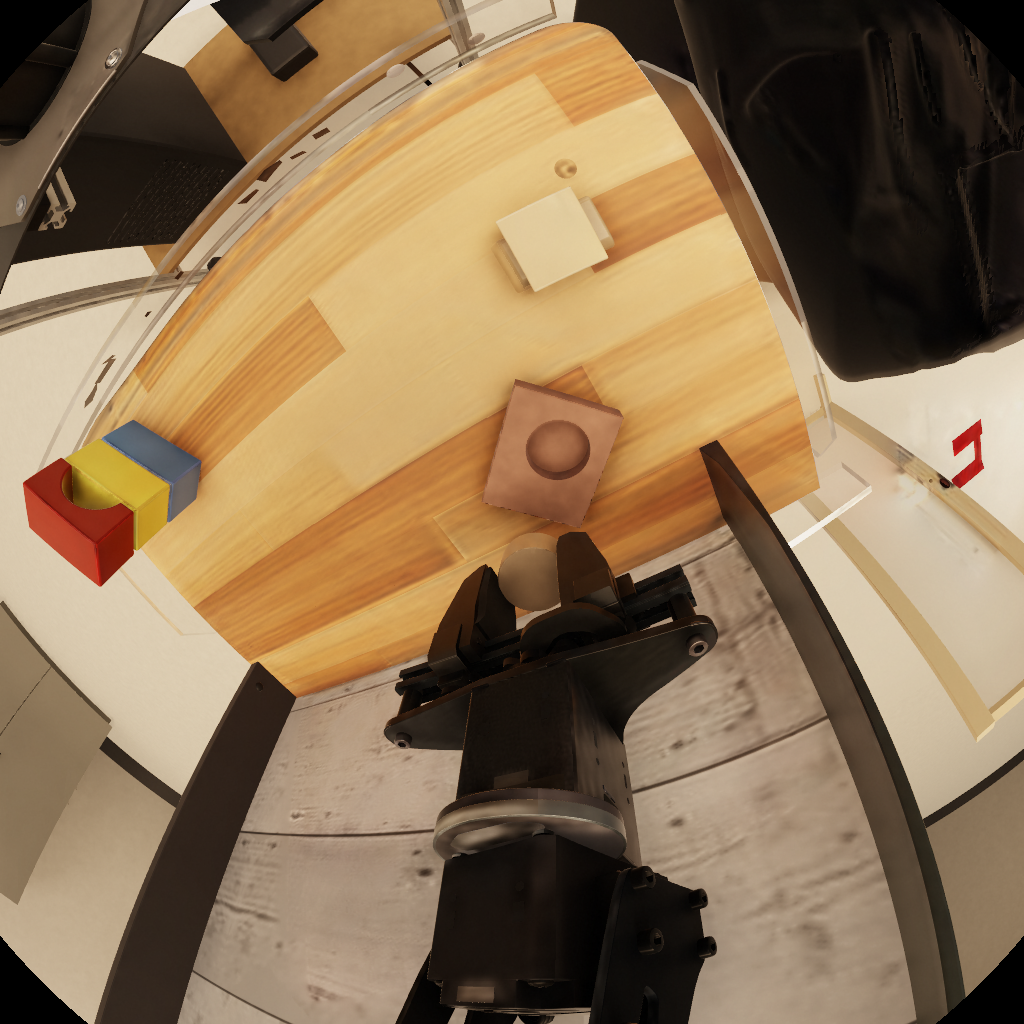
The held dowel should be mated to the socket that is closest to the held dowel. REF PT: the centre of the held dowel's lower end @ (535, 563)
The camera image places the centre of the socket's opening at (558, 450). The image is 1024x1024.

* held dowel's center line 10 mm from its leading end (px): (534, 575)
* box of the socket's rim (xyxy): [525, 420, 590, 480]
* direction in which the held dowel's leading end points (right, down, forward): [0.09, -0.34, 0.94]
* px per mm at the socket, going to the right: 2.4
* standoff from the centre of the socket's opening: 34 mm
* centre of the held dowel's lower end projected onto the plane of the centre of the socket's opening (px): (536, 520)
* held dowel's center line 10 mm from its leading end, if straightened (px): (535, 579)

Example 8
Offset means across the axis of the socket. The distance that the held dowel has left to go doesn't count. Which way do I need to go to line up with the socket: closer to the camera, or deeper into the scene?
Closer to the camera.

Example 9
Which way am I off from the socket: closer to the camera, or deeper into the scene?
Deeper into the scene.

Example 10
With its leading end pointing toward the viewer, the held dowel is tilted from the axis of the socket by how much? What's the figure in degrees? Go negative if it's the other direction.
-10

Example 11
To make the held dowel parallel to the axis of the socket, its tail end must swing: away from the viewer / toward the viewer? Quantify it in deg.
away, 10°

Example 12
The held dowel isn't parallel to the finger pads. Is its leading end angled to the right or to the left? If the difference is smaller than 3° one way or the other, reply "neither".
neither
